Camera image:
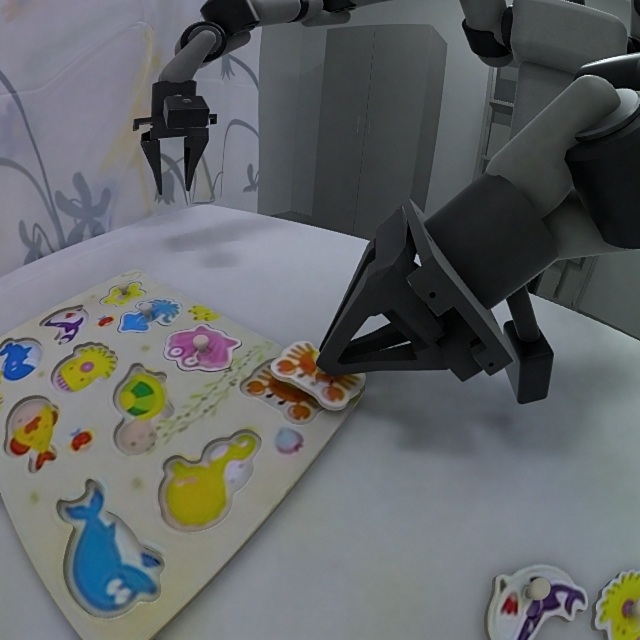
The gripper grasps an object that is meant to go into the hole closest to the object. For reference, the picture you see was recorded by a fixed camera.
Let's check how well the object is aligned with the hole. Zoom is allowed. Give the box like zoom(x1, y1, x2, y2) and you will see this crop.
zoom(200, 270, 450, 520)
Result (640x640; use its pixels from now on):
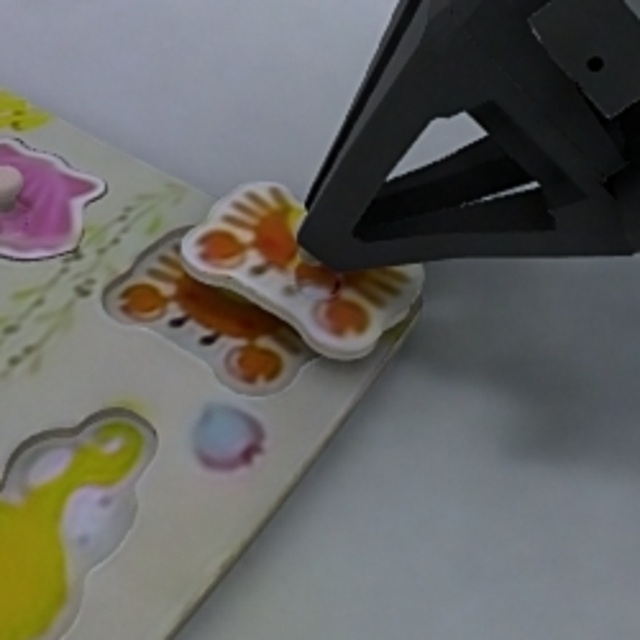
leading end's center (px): [301, 268]
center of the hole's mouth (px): [224, 303]
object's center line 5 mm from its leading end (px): [305, 254]
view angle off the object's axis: 46.2°
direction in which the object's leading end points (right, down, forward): [-0.17, 0.81, 0.56]
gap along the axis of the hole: 7 mm
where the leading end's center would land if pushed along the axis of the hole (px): [299, 287]
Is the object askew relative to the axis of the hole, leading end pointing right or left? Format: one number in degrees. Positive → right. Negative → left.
-5.5
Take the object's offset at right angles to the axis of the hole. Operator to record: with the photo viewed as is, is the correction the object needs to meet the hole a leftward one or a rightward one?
Leftward
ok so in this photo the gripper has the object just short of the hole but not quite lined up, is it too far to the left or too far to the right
too far to the right
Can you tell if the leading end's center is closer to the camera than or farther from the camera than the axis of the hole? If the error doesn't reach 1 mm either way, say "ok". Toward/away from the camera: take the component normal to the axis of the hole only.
farther
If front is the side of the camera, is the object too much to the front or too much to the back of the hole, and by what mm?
Too much to the back, 8 mm.
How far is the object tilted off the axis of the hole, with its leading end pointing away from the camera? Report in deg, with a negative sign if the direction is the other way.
2.1
